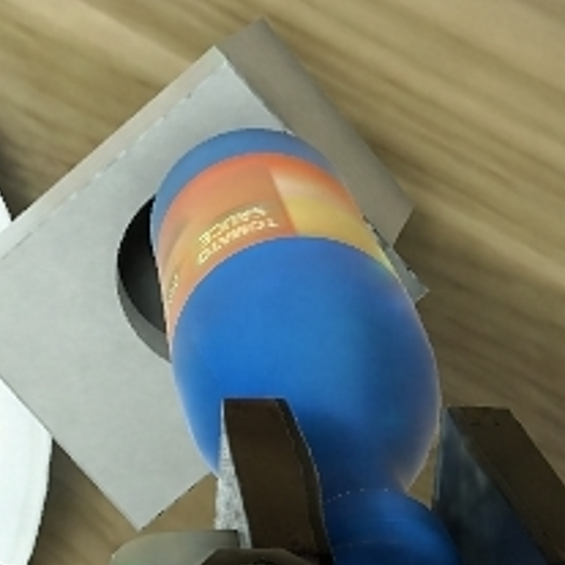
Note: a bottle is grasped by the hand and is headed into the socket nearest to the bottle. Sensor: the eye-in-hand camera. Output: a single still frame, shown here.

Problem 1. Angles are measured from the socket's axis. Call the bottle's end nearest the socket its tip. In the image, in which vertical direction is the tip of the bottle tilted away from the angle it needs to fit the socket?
Up

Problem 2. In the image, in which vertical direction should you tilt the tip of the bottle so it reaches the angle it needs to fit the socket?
Down

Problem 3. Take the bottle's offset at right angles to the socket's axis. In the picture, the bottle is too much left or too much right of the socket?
Too much right

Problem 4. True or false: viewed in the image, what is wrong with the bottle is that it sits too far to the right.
True

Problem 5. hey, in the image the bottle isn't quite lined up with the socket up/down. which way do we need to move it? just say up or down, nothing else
down

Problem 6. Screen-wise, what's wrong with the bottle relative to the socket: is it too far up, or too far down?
It's too far up on the screen.

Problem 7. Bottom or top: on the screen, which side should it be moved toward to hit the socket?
bottom

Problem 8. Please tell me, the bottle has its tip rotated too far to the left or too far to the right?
Too far to the left.
